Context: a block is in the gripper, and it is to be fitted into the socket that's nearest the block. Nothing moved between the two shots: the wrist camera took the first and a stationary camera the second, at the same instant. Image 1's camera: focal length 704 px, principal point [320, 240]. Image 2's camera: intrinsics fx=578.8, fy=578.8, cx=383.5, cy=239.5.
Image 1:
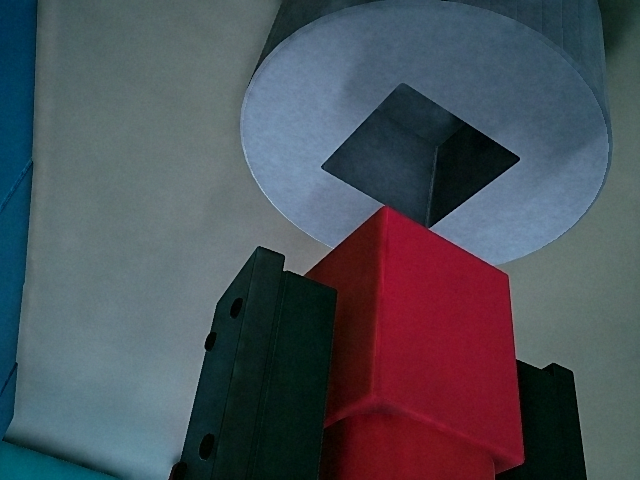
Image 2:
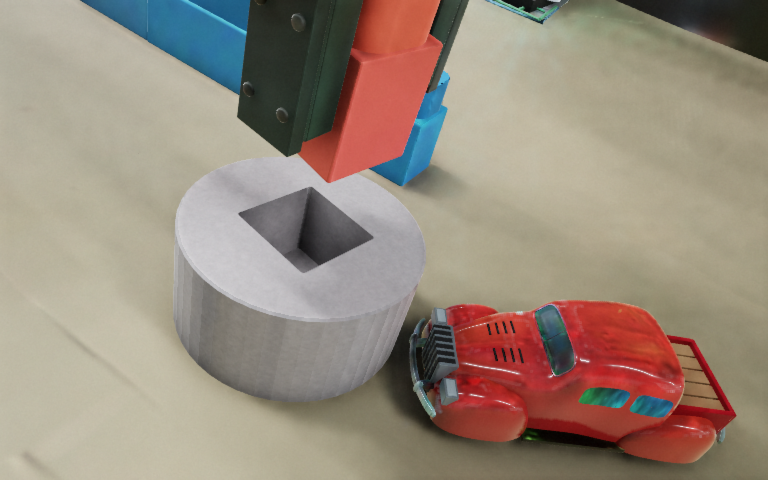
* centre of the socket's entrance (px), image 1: [416, 163]
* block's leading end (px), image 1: [397, 280]
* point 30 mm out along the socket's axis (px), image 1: [400, 263]
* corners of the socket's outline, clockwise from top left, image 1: [402, 81], [522, 158], [427, 229], [319, 167]
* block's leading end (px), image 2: [334, 138]
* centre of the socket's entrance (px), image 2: [307, 225]
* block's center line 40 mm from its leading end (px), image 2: [366, 15]
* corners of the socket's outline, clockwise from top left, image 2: [236, 213], [311, 185], [375, 237], [302, 274]
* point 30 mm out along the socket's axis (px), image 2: [322, 153]
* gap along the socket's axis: 36.4 mm
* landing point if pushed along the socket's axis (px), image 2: [314, 227]
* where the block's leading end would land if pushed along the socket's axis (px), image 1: [416, 155]

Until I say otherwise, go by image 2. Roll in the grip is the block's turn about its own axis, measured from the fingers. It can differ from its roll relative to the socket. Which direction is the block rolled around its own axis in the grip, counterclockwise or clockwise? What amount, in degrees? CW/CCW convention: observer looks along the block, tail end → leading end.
clockwise, 7°

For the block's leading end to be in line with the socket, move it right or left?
left

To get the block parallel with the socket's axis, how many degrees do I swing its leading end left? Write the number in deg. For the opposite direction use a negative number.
-2

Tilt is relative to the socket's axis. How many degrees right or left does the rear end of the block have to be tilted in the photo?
2° left.

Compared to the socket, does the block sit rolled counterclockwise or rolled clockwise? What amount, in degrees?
clockwise, 2°

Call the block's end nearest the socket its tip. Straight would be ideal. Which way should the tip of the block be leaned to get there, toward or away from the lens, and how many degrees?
Toward the lens, 5°

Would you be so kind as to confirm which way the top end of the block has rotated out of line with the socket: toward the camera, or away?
Toward

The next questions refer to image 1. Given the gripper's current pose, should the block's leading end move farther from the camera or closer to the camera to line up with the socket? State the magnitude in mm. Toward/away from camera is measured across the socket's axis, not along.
farther, 2.5 mm

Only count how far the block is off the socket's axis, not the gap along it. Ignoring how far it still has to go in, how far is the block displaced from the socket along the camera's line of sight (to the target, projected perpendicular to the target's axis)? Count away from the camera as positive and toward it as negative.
-2.5 mm
